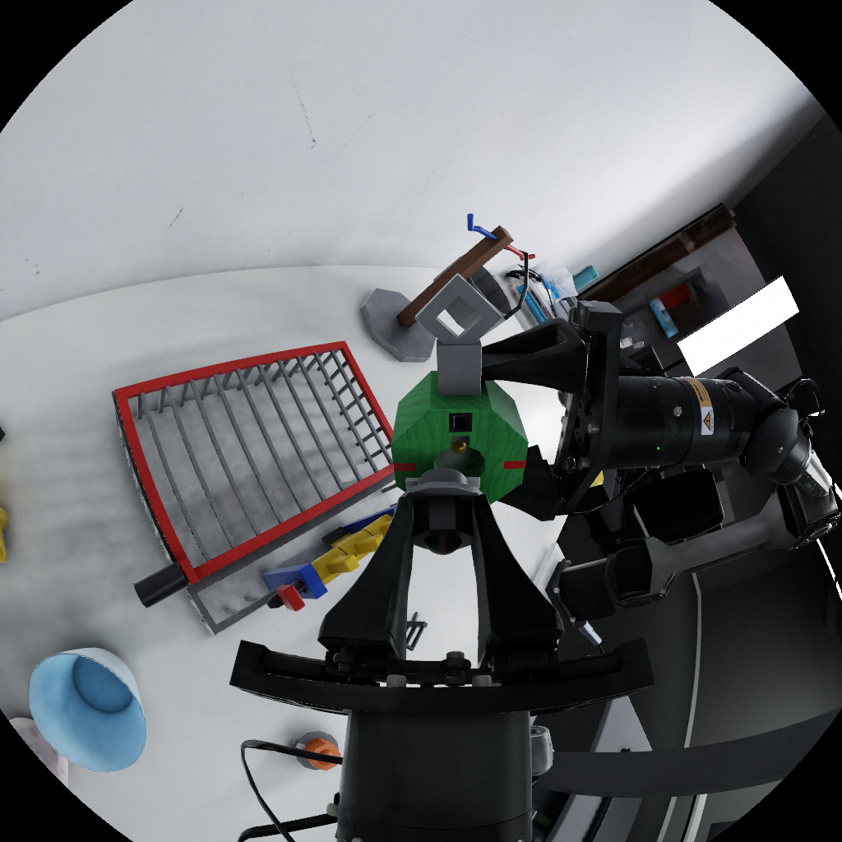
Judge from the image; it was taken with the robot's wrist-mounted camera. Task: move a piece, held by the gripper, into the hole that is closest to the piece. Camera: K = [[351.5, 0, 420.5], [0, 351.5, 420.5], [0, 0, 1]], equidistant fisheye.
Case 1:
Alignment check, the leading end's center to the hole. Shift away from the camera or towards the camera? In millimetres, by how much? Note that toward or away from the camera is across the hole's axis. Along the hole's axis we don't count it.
Towards, 2.0 mm
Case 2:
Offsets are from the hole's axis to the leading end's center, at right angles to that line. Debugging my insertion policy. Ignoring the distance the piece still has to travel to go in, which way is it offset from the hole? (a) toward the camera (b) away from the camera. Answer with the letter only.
b
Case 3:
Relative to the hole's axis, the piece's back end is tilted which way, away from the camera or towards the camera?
Away
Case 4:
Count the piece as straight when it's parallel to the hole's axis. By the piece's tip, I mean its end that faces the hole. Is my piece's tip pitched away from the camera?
No.
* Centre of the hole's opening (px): x=460, y=465
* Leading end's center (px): x=442, y=479
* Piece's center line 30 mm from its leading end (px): x=442, y=537
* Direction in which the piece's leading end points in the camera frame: [0.03, -0.76, 0.65]
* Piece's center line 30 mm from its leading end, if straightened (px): x=443, y=528
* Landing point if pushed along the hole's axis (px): x=442, y=469
